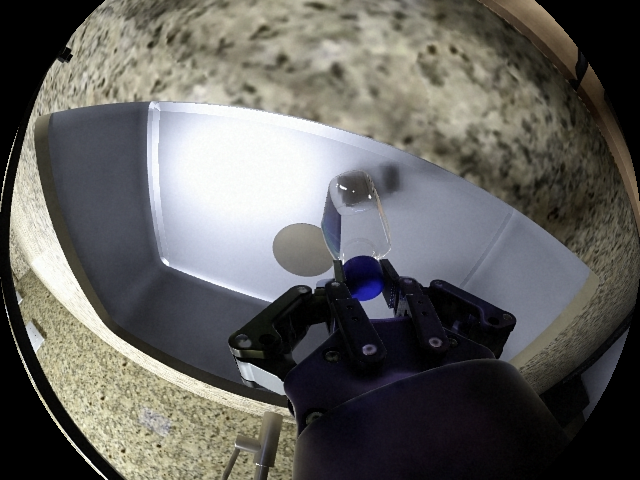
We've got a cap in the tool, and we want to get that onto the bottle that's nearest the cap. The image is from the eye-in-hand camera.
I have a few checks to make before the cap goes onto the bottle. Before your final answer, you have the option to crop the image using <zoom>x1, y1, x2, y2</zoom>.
<zoom>330, 230, 430, 330</zoom>
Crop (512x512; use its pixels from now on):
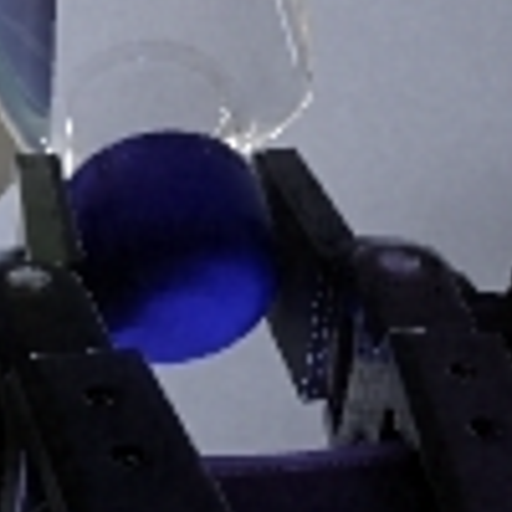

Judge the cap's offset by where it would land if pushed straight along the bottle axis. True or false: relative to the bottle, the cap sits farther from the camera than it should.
True

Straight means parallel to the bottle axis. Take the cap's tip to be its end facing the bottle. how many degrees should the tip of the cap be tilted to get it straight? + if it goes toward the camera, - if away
-4°

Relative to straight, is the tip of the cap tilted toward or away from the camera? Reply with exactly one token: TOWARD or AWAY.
TOWARD
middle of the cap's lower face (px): (158, 208)
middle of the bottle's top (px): (149, 140)
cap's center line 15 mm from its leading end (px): (172, 284)
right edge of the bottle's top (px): (244, 132)
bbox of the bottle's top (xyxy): [53, 60, 243, 213]
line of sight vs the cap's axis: 45°
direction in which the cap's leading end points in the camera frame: [0.00, -0.59, 0.81]
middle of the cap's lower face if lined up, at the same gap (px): (153, 200)
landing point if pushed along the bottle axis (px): (153, 148)
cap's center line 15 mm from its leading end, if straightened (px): (163, 279)
